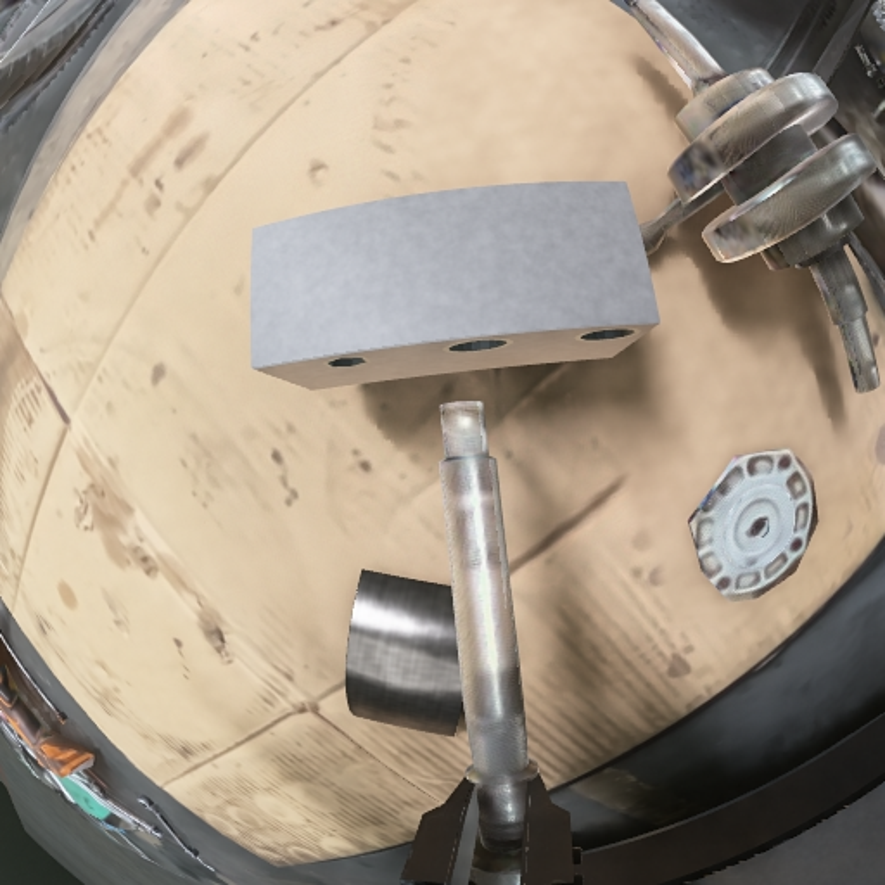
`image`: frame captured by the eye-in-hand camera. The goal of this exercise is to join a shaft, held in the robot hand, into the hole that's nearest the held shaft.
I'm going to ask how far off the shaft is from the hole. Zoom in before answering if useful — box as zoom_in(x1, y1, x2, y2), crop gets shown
zoom_in(260, 260, 590, 590)
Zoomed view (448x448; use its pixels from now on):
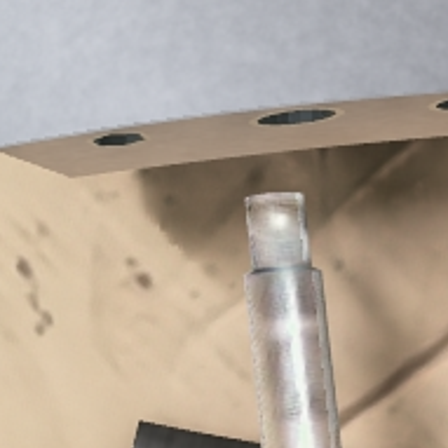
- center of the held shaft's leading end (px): (274, 195)
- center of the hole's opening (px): (296, 117)
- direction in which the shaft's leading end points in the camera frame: [-0.10, -0.99, 0.09]
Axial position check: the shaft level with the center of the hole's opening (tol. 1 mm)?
no
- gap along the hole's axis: 16.6 mm
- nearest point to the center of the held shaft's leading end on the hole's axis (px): (305, 193)
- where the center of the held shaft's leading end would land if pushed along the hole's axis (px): (266, 119)
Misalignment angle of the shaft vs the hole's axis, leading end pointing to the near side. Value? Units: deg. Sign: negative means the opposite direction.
-4
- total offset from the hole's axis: 6.8 mm
